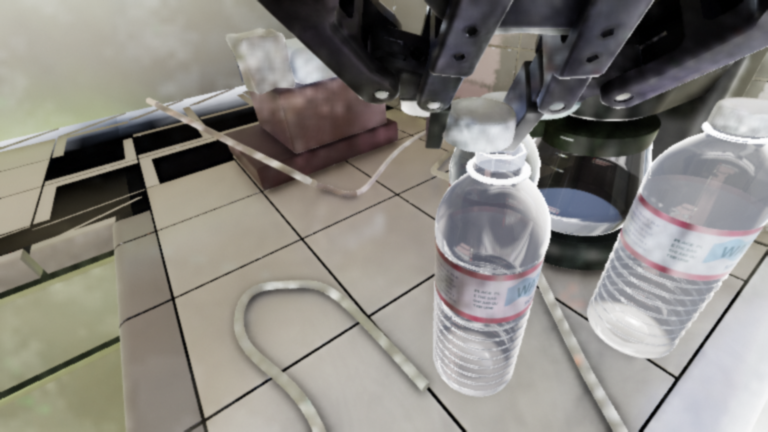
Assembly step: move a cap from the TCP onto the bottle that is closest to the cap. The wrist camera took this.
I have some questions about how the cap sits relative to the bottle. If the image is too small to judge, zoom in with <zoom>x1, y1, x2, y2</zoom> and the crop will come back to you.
<zoom>380, 80, 570, 270</zoom>
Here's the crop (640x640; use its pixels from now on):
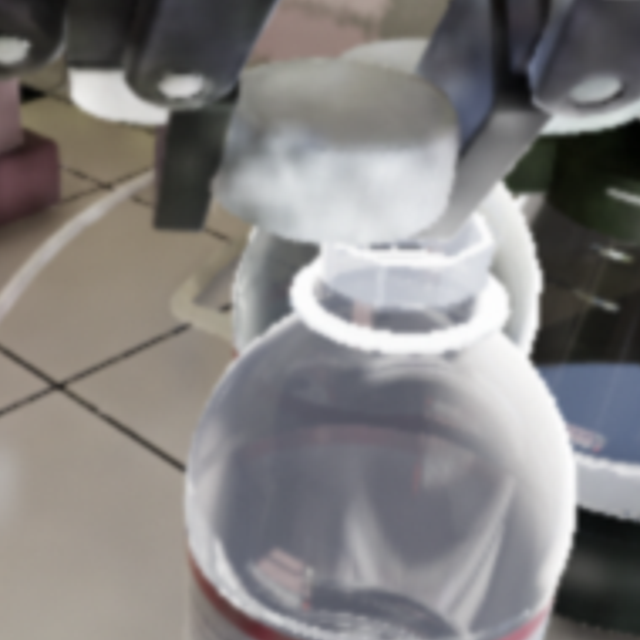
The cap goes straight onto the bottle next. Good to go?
No. Swing the cap's back end 5° left and 4° away from the camera, pivoting on its lower end. Shift the cap 11.4 mm right and 21.3 mm away from the camera. Then guide it straight on.
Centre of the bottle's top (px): [406, 228]
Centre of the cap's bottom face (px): [324, 186]
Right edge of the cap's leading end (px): [446, 201]
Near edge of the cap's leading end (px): [312, 245]
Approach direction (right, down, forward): [0.08, 0.80, 0.59]
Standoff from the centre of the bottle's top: 15.2 mm
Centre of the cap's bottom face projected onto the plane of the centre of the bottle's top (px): [314, 291]
